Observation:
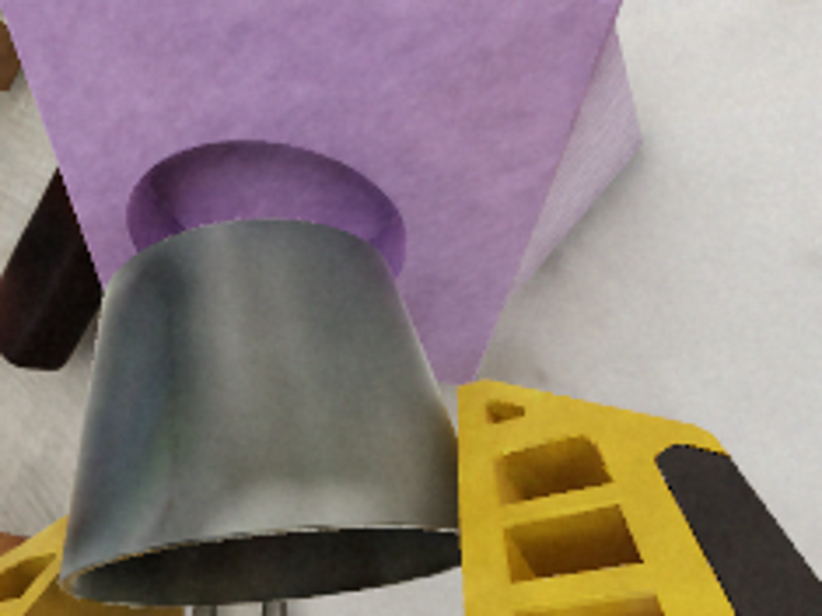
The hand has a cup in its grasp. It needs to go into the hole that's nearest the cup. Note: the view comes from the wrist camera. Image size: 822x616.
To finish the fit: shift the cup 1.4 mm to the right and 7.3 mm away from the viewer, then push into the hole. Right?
No. Tilt the cup's rear end 14° to the left and 4° toward the viewer, pivoting on its leading end. Then make that move, and push it straight in.
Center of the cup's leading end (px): (247, 293)
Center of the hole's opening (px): (262, 242)
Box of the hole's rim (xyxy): [127, 141, 406, 319]
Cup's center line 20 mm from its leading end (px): (259, 404)
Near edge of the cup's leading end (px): (262, 211)
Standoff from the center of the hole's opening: 17.5 mm
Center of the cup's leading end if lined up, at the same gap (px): (251, 316)
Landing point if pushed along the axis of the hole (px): (259, 219)
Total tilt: 14°
